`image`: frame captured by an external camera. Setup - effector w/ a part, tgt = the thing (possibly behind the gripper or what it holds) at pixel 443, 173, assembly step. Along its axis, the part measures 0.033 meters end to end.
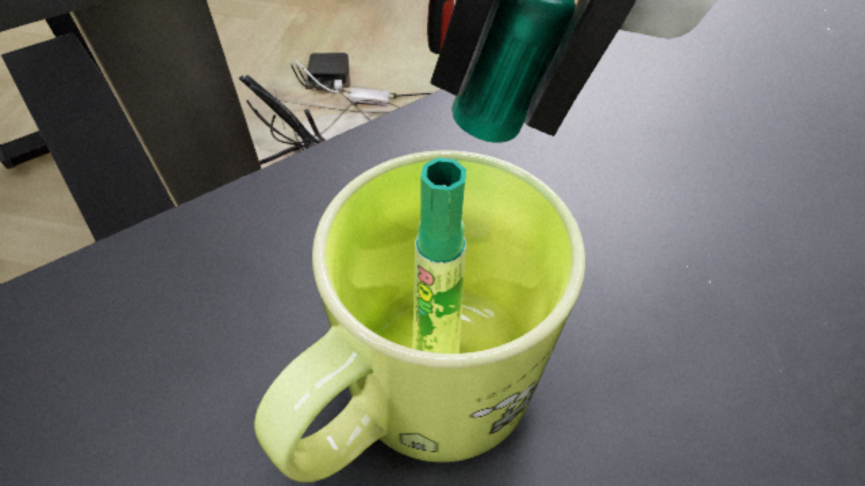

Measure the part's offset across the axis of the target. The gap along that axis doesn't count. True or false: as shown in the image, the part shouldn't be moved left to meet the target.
False
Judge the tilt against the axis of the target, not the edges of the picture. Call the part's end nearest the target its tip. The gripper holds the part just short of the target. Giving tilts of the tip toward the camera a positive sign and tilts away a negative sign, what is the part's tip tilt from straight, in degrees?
-2°
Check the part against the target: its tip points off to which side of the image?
Left
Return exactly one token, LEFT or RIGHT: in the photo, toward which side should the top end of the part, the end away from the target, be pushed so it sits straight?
LEFT
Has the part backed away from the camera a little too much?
No
